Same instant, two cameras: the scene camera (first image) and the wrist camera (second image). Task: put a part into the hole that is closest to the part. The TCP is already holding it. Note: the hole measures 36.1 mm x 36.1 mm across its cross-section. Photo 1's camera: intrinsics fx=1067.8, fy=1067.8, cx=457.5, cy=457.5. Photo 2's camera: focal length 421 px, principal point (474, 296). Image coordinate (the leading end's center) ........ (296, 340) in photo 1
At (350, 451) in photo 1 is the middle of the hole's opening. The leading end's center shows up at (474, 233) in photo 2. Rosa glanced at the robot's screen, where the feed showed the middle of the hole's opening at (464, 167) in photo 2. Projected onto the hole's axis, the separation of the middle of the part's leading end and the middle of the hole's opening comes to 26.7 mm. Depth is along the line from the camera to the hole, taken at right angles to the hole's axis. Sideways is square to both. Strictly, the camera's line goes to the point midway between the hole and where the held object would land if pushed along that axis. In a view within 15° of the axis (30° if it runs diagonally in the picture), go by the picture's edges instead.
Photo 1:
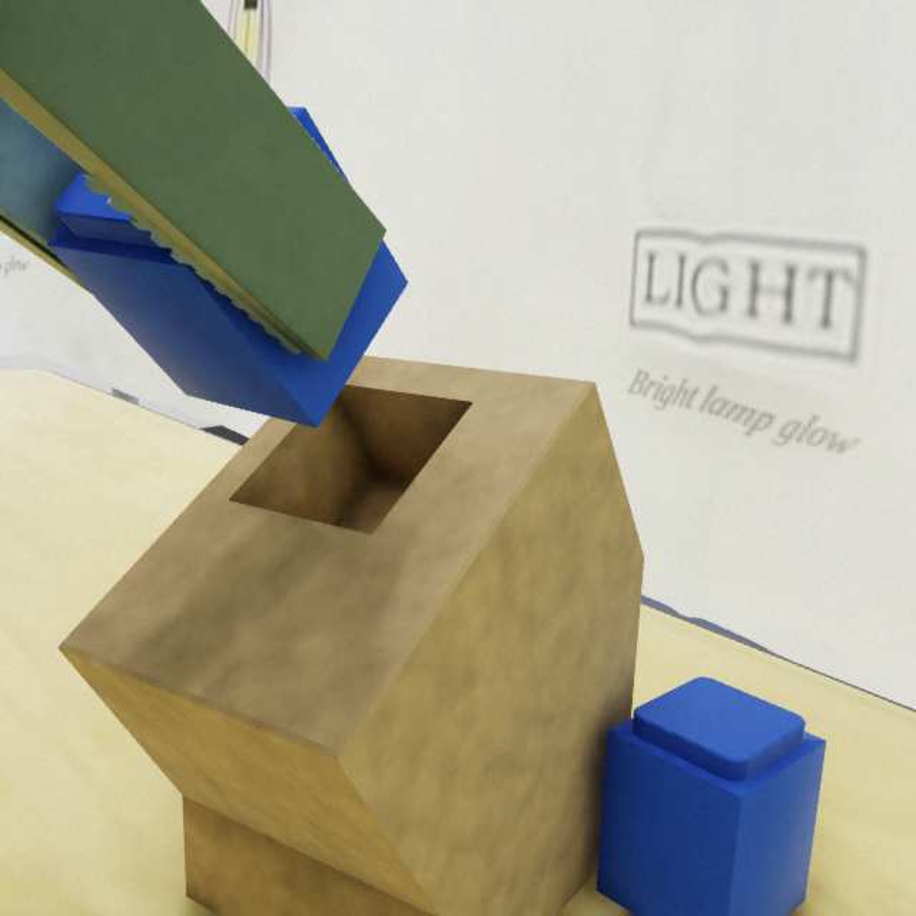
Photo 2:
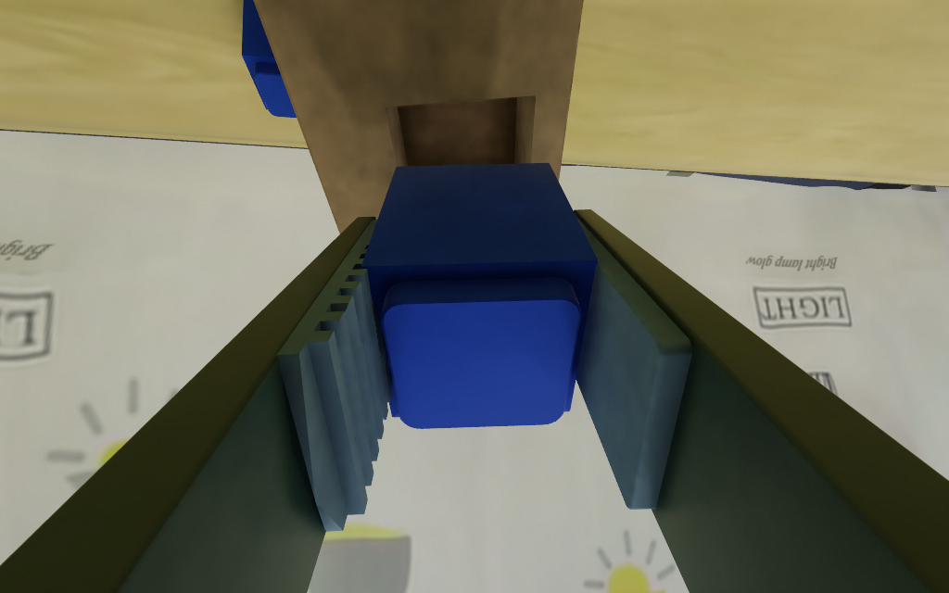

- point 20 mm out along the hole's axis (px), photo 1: (311, 370)
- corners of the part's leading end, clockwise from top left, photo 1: (277, 263), (409, 282), (318, 429), (185, 395)
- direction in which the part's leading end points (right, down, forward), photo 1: [0.36, 0.55, 0.75]
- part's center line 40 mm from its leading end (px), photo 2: (481, 356)
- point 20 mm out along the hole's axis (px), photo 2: (470, 214)
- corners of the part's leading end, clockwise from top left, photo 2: (395, 166), (549, 162), (538, 288), (411, 291)
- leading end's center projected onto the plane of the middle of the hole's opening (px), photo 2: (465, 168)
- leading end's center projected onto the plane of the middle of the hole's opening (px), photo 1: (350, 450)
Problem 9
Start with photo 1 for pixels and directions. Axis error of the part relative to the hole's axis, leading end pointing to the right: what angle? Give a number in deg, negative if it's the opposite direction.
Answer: +9
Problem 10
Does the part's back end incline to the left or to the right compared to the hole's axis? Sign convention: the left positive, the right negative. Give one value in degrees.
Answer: +9
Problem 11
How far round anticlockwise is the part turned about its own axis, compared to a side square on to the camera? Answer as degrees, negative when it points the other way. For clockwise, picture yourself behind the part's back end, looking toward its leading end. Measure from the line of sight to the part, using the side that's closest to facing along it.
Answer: +30
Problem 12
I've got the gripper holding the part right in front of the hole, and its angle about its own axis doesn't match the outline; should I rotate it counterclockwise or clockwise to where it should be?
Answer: Rotate it 2° counterclockwise.
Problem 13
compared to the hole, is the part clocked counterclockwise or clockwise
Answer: clockwise
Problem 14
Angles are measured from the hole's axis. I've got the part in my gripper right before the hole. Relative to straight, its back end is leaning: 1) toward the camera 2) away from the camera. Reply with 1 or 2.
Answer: 1
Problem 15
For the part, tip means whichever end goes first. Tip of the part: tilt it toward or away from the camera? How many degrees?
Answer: Toward, 10°
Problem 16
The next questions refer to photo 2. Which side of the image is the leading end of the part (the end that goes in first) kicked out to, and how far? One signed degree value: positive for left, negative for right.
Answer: -2°
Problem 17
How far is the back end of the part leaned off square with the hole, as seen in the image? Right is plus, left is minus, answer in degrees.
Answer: -2°
